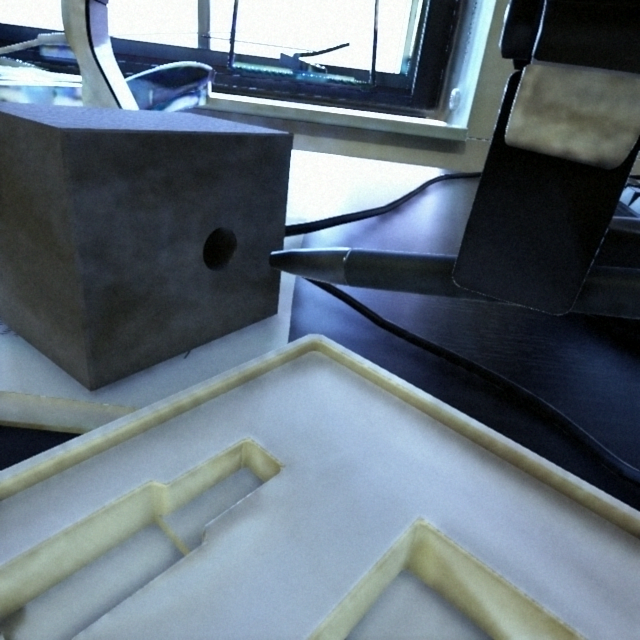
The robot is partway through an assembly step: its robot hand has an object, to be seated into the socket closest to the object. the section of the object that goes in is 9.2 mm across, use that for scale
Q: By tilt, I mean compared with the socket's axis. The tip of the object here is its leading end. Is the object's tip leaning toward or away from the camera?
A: It's leaning toward the camera.
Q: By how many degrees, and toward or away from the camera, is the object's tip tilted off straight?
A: 5.5 degrees, toward the camera.
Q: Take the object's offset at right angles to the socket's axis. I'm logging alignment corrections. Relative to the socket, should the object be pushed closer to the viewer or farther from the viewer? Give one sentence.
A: It should be pushed farther from the viewer.
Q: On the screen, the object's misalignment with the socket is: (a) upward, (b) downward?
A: (a) upward
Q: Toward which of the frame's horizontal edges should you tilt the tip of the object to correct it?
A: Toward the top edge
